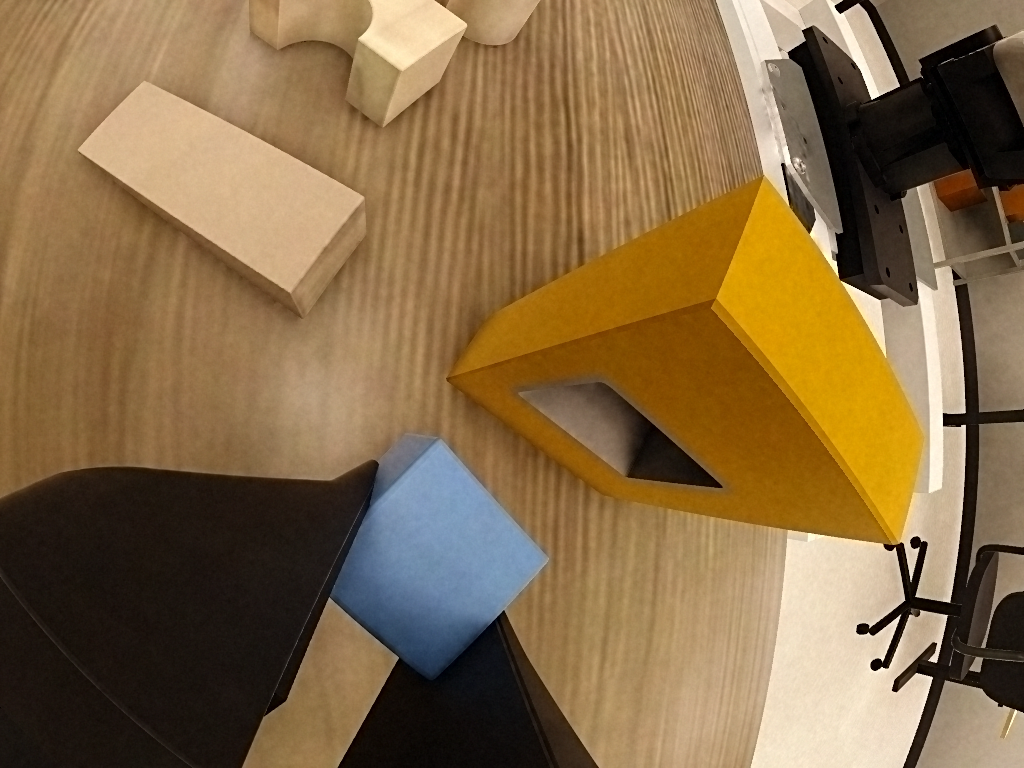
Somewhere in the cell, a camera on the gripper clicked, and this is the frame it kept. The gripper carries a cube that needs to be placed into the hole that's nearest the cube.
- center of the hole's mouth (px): (617, 439)
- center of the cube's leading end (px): (472, 492)
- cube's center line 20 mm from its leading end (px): (396, 565)
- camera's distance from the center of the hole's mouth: 10.0 cm
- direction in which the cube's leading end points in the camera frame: [0.68, -0.64, 0.35]
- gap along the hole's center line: 23.9 mm
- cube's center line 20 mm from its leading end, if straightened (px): (416, 580)
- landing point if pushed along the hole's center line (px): (535, 390)
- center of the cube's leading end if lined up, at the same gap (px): (558, 544)
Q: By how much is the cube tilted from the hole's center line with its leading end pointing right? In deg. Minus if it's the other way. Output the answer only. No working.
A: 13
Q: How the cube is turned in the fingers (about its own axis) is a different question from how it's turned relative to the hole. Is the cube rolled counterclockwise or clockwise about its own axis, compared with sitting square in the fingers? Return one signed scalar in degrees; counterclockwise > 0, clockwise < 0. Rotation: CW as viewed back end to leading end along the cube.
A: -1
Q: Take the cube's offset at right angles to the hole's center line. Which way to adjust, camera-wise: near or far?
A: Far.
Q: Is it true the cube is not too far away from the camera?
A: Yes
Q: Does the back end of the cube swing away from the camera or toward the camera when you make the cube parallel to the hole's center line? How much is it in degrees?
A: 6° away
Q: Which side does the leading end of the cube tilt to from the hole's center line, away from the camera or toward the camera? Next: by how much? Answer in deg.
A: 6° away
